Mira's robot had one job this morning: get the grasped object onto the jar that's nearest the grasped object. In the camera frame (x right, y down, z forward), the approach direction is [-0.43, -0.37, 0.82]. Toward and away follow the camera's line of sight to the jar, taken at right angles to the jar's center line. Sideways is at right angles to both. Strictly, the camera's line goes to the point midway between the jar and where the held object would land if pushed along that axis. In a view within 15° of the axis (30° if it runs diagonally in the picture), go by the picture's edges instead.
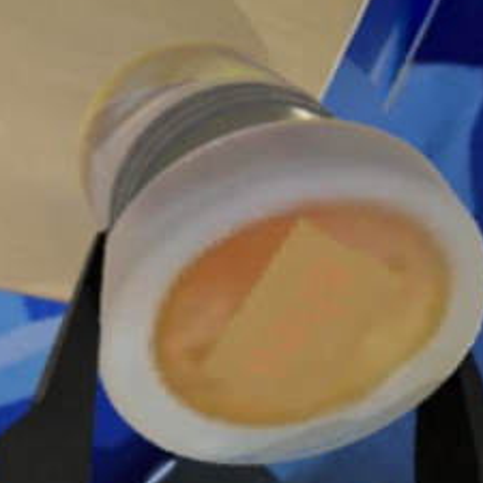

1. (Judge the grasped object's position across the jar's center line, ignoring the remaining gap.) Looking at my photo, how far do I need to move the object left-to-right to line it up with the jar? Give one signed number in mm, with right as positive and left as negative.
+1.7 mm

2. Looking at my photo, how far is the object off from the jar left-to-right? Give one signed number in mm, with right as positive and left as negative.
-1.7 mm

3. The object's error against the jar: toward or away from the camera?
Toward

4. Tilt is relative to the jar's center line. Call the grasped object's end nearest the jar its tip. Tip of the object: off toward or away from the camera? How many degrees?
Toward, 3.3°

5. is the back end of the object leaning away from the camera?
yes

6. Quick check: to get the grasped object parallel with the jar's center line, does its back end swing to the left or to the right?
Right

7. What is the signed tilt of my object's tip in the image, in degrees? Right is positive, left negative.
13.6°
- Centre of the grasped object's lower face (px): (287,277)
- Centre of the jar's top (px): (257,228)
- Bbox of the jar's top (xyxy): [121, 99, 374, 343]
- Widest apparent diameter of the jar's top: 272 px
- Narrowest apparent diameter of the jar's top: 224 px
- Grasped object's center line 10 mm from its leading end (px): (300,315)
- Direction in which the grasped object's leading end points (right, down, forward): [-0.27, -0.54, 0.80]
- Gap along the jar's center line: 2.95 cm
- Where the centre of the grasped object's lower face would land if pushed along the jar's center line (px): (234,213)
